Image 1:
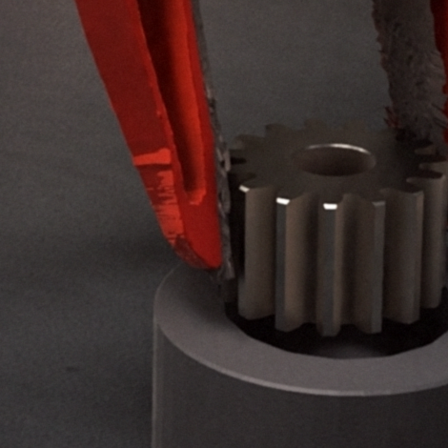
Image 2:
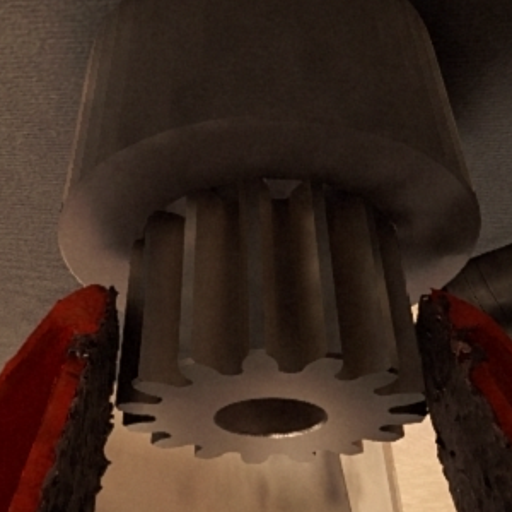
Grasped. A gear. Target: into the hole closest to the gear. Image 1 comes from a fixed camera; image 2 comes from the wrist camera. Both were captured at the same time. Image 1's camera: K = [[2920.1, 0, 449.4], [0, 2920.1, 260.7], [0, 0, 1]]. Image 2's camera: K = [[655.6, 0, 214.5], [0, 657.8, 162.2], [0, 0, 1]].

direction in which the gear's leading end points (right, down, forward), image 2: [0.01, -0.76, 0.64]
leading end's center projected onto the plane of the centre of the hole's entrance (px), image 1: x=330, y=297
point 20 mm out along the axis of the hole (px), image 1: x=345, y=206
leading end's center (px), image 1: x=330, y=287
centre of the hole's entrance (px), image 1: x=341, y=304
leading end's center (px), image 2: x=264, y=257
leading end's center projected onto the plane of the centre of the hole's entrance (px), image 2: x=263, y=246

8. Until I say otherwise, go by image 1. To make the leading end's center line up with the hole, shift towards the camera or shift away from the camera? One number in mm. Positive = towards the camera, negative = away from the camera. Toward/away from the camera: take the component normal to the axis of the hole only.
2.7

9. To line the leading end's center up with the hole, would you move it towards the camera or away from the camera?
towards

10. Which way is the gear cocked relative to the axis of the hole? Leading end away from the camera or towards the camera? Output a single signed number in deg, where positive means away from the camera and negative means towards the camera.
-1.4
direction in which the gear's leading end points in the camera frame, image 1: [-0.04, 0.91, 0.41]
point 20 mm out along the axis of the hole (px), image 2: x=271, y=374
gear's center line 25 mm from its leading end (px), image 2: x=270, y=414
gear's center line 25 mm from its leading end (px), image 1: x=333, y=163
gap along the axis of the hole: 2.0 mm
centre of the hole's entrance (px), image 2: x=265, y=257

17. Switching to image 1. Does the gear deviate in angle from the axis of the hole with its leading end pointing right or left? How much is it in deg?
right, 1.0°
